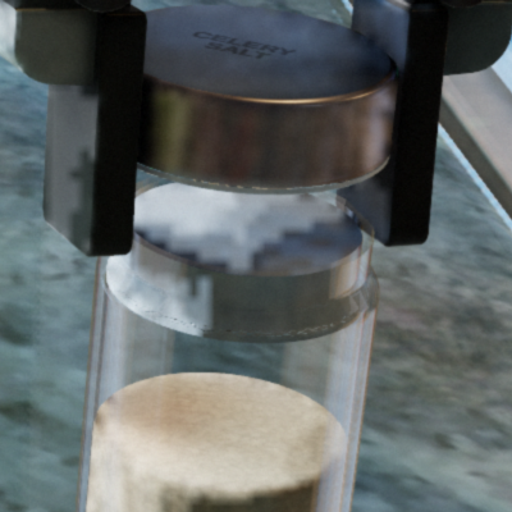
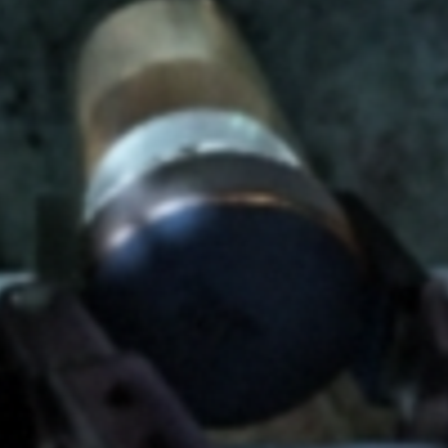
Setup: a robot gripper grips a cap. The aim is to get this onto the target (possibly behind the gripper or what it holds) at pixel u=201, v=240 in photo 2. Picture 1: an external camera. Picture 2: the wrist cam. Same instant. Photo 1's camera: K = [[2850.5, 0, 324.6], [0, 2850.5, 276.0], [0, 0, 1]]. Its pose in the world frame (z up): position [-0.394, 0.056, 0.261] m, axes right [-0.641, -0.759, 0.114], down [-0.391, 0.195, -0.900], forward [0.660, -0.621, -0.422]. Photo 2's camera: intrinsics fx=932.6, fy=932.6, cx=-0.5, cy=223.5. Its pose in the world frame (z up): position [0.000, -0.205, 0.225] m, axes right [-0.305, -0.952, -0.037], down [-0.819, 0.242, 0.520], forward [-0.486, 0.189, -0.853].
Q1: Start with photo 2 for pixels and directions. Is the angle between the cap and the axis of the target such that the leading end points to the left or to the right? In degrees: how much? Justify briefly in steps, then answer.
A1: Leading end at [207, 271]
10 mm back along its center line: [218, 305]
If it were straight, that would be at [217, 307]
The difference has a component of 1.3 px to the right
At about 6.53 px/mm, that's 1.3 / 6.53 = 0.2 mm
Its back end leans asin(0.2 / 10) = 1° that way, so its leading end points to the left
Answer: left, 1°
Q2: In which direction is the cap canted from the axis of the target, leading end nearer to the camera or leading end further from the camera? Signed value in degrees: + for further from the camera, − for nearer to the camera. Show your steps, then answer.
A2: If it were straight, the cap would be seen about 35° from end-on
It's seen about 34° from end-on
Its back end leans 35 - 34 = 1° nearer to the camera, so its leading end points further from the camera
Answer: 1
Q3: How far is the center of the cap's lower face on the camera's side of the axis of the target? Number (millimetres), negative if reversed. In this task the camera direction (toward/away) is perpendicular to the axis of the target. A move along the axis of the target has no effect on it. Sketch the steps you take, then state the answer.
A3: Photo 2: leading end at [207, 271], target at [201, 240]
Photo 1: leading end at [241, 140], target at [244, 218]
Let g be the gap along the axis, d the offset away from photo 2's camera, and s the offset to the right in photo 2
s ≈ -0.4 mm
In photo 2 it looks 5.1 mm out along the axis: 0.55 g + 0.83 d = 5.1
In photo 1 it looks 11.8 mm out along the axis: 0.91 g - 0.3 d + 0.27 s = 11.8
Solving: g = 12.4 mm, d = -2.1 mm
Answer: 2.1
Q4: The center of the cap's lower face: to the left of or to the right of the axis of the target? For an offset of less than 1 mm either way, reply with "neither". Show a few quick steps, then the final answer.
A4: Leading end at [207, 271], target at [201, 240]
Gap along the axis ≈ 12.3 mm
Pushed straight on, it lands at [197, 231]
Its miss has a component of 2.4 px to the left
Scale that way ≈ 5.75 px/mm
Offset = 2.4 / 5.75 = 0.4 mm
Answer: neither
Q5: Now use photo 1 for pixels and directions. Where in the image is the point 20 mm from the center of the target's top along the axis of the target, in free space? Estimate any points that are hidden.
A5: [258, 97]
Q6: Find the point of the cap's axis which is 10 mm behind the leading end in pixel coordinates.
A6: [248, 78]
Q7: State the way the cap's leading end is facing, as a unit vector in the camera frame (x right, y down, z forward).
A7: [-0.11, 0.92, 0.39]
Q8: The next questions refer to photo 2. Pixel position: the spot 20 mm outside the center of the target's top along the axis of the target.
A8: [220, 307]
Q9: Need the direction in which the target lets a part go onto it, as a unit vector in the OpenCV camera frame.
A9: [0.04, -0.52, 0.85]
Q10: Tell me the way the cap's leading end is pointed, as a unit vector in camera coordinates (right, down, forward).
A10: [0.03, -0.49, 0.87]
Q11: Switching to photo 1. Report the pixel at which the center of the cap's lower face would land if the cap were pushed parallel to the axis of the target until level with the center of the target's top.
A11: [233, 214]
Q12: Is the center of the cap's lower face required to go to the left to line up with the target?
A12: no
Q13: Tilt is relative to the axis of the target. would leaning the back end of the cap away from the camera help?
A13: no
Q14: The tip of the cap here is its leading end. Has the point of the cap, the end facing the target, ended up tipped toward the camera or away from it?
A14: Toward the camera
